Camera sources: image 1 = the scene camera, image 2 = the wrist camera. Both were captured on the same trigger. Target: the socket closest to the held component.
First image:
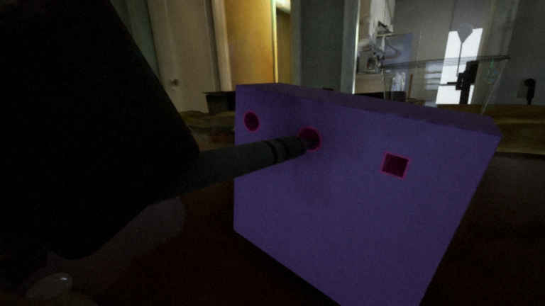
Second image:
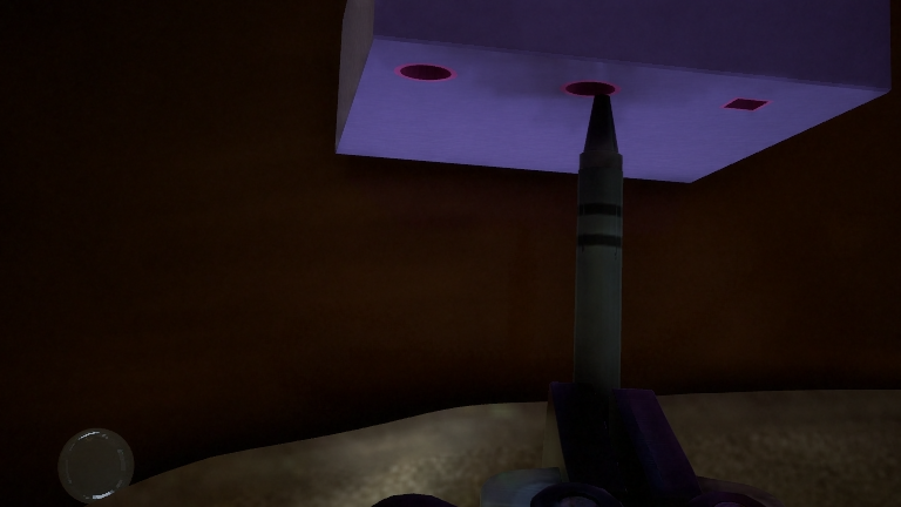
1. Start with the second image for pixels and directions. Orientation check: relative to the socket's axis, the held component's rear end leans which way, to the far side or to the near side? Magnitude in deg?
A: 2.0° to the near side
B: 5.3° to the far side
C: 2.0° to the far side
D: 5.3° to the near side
D
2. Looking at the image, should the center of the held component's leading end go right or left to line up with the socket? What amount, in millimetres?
Left, 2 mm
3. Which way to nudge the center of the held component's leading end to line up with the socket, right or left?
Left
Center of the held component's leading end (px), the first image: (313, 142)
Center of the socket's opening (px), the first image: (309, 139)
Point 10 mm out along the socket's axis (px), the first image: (295, 145)
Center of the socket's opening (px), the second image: (590, 89)
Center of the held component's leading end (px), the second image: (602, 93)
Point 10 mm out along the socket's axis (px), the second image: (589, 142)
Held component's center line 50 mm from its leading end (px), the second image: (596, 365)
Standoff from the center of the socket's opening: 1 mm
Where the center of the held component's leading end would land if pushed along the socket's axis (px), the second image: (602, 90)
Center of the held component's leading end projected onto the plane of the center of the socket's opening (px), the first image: (314, 141)
